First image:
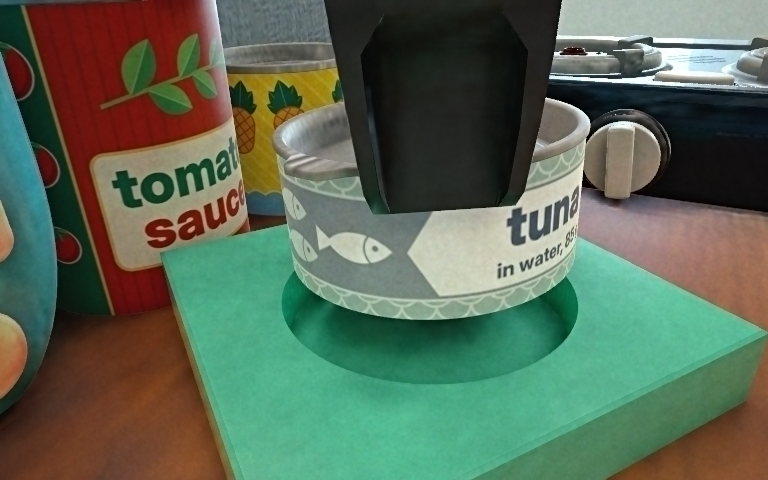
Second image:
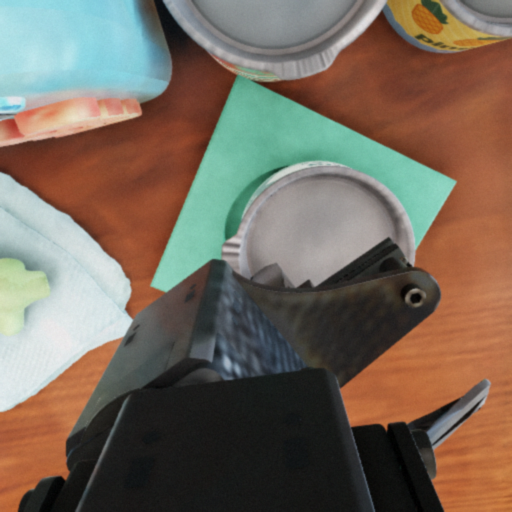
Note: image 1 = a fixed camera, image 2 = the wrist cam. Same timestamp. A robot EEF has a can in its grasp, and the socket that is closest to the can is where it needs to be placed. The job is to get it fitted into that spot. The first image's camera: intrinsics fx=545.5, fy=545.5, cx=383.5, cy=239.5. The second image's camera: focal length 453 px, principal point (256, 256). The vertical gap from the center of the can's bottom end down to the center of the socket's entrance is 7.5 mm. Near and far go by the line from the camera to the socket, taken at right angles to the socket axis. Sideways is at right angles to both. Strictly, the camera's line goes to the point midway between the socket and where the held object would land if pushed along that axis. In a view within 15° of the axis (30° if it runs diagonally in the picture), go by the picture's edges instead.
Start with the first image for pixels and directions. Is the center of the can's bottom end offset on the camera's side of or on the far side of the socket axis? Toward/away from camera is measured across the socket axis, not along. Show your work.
The first image: leading end at (430, 244), socket at (426, 286)
The second image: leading end at (315, 238), socket at (298, 240)
Let g be the gap along the axis, d the offset away from the first image's camera, and s the offset to the right in the first image
s ≈ 0.7 mm
In the first image it looks 10.2 mm out along the axis: 0.86 g + 0.52 d = 10.2
In the second image it looks 7.2 mm across the axis (right is positive): 0.97 d + 0.26 s = 7.2
Solving: g = 7.5 mm, d = 7.2 mm
So: far side
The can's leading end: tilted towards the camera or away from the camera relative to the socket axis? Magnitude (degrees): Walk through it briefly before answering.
Leading end at (430, 244)
10 mm back along its center line: (429, 205)
If it were straight, that would be at (431, 205)
The difference has a component of 0.2 px away from the camera
At about 1.67 px/mm, that's 0.2 / 1.67 = 0.1 mm
Its rear end leans asin(0.1 / 10) = 1° that way, so its leading end points towards the camera
So: 1° towards
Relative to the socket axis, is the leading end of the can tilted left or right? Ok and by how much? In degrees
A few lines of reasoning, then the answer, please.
Leading end at (430, 244)
10 mm back along its center line: (429, 205)
If it were straight, that would be at (431, 205)
The difference has a component of 1.8 px left
At about 4.33 px/mm, that's 1.8 / 4.33 = 0.4 mm
Its rear end leans asin(0.4 / 10) = 2° that way, so its leading end points right
So: 2° right
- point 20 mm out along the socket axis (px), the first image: (427, 207)
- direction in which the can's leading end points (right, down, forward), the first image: [0.07, 0.90, 0.43]
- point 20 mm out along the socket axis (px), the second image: (302, 254)
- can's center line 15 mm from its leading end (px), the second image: (319, 247)
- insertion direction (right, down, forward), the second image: [0.00, -0.32, 0.95]
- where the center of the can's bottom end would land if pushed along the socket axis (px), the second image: (312, 233)
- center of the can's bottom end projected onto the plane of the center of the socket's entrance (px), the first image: (430, 271)
